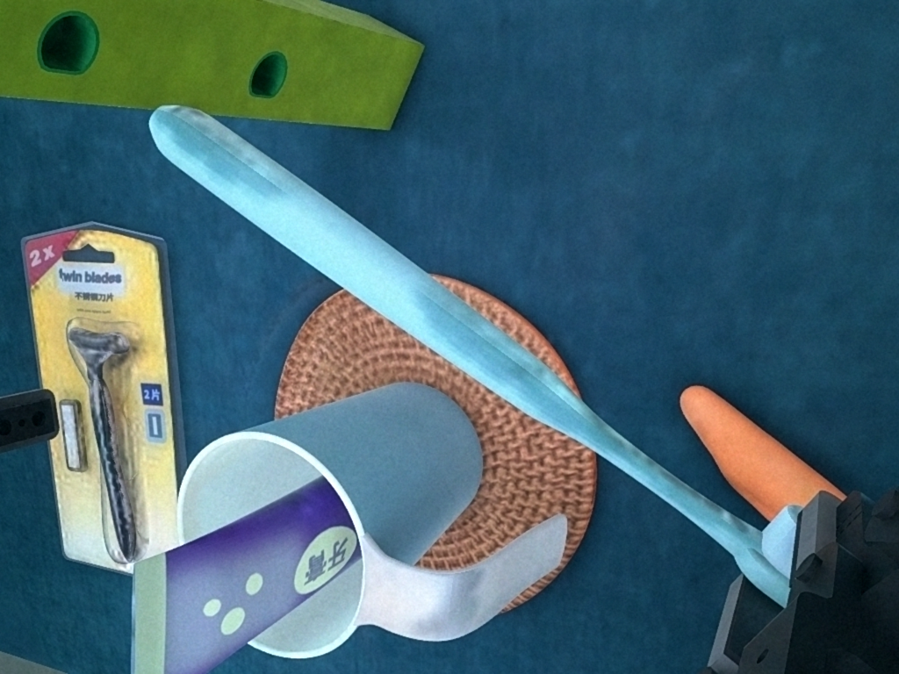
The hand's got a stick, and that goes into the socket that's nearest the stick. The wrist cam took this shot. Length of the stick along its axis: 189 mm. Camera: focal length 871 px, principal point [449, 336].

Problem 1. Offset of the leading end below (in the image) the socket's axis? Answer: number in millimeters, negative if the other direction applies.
3
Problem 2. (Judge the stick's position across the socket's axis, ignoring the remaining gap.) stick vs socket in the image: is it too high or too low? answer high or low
low
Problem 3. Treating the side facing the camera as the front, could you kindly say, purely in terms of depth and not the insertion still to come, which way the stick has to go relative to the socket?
Toward the front
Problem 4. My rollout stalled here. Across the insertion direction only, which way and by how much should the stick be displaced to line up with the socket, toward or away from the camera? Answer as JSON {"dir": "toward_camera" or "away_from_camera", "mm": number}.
{"dir": "toward_camera", "mm": 4}
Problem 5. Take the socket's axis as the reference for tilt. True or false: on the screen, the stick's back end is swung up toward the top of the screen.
False
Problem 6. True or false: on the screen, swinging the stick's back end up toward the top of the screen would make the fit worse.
False
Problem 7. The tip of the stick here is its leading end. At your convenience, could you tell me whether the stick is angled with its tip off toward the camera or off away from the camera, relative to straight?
Toward
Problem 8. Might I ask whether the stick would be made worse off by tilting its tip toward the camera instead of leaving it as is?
Yes
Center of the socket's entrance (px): [69, 46]
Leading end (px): [159, 117]
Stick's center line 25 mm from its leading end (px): [241, 177]
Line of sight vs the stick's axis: 60°
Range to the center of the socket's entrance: 23.9 cm
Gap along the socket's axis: 30 mm
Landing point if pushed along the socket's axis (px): [74, 63]
